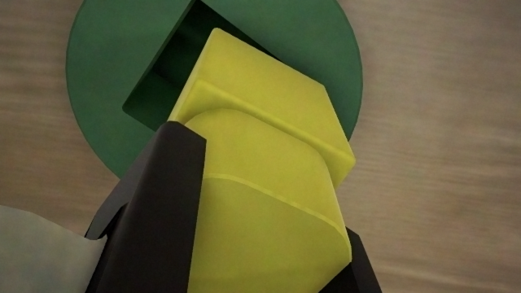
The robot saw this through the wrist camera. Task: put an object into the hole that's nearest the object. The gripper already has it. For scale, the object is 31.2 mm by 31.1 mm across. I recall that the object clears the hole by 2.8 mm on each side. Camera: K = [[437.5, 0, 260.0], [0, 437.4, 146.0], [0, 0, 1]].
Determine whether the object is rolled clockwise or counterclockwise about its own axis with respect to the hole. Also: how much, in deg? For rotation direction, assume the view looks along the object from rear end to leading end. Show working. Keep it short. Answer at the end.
Across its leading end, its midline runs from (186, 81) to (294, 135)
Matched to the hole, that would run from (190, 74) to (289, 141)
So it's rolled about 8° counterclockwise
So: Counterclockwise, 8°
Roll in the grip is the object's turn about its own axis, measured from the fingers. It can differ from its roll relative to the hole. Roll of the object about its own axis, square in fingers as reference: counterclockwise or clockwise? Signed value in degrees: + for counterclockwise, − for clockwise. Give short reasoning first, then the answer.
Across its leading end, its midline runs from (186, 81) to (294, 135)
Square in the fingers, that would run from (190, 74) to (289, 141)
So it's rolled about 8° counterclockwise
So: 8
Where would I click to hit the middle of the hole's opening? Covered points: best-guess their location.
(214, 97)
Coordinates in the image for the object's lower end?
(242, 109)
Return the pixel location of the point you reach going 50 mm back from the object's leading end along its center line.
(235, 235)
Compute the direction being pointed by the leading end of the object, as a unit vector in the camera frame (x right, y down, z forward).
[-0.02, -0.46, 0.89]
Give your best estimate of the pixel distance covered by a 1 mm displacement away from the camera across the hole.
3.5
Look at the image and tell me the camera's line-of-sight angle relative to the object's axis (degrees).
23°
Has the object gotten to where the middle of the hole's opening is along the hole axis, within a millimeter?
No
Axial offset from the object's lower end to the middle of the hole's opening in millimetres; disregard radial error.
5.5 mm
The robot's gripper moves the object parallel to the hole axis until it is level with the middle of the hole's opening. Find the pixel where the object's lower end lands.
(243, 101)
